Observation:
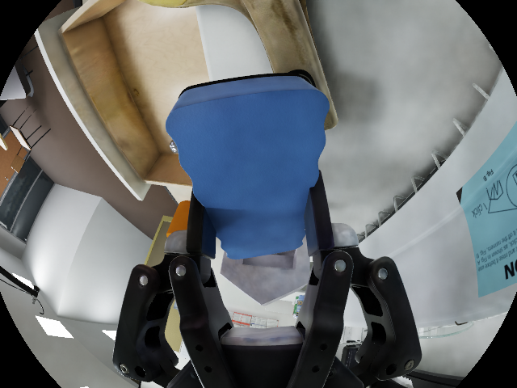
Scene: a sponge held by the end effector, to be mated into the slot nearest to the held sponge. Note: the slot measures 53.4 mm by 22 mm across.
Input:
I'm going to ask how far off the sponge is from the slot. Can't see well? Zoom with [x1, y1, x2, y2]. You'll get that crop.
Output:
[130, 30, 410, 310]
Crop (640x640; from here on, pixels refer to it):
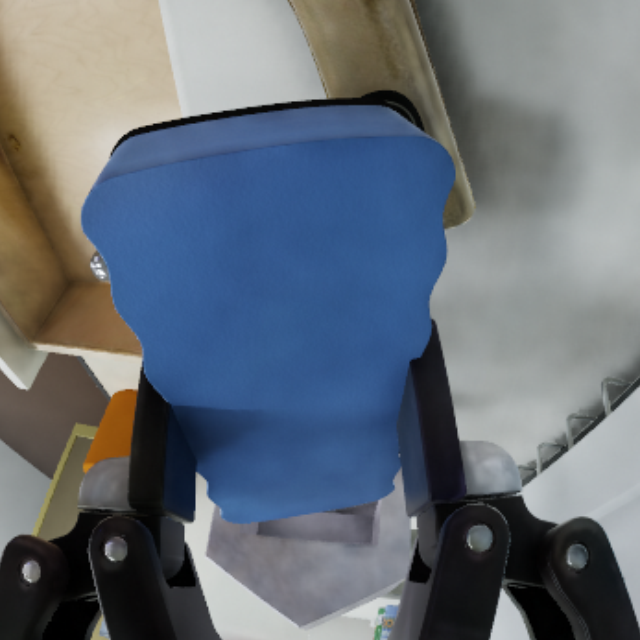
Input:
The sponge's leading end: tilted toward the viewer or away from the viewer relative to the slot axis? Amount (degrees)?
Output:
toward, 7 deg
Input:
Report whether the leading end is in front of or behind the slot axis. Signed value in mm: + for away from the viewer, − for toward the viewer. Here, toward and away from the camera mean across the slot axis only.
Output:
-0.1
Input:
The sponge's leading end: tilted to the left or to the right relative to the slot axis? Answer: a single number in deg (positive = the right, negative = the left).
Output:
-1
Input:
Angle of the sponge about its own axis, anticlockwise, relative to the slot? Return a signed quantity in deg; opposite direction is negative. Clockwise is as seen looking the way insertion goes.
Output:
16
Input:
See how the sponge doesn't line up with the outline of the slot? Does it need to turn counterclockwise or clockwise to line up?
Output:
clockwise
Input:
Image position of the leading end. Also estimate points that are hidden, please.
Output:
(305, 484)
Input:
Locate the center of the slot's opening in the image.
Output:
(311, 513)
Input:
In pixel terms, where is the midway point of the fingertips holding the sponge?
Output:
(290, 337)
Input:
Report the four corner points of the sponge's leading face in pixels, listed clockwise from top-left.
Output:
(231, 466), (368, 443), (384, 500), (236, 526)
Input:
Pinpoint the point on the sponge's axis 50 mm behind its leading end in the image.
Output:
(293, 381)
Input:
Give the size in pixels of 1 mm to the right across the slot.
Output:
2.6
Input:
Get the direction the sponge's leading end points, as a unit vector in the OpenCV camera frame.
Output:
[0.08, 0.66, 0.75]
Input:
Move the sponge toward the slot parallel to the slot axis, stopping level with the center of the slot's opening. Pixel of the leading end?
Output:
(310, 513)
